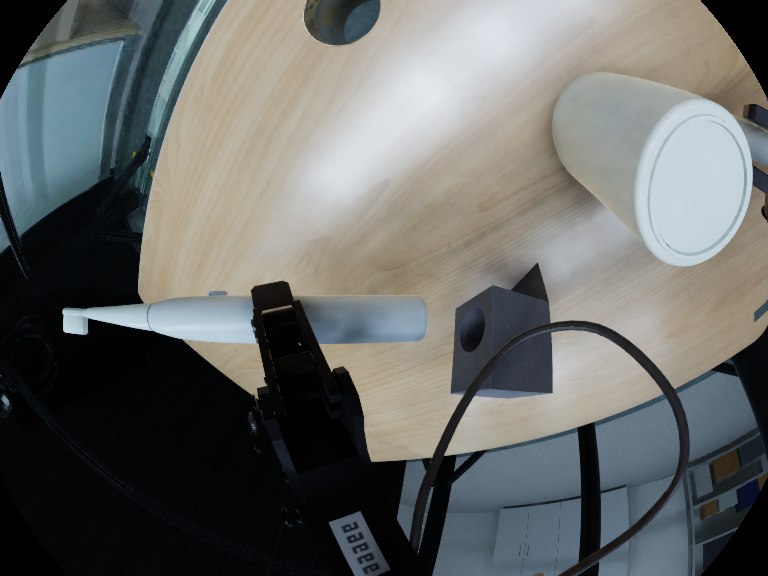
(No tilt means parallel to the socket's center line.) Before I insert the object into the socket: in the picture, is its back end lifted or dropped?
Dropped

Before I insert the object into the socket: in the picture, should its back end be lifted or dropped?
Lifted
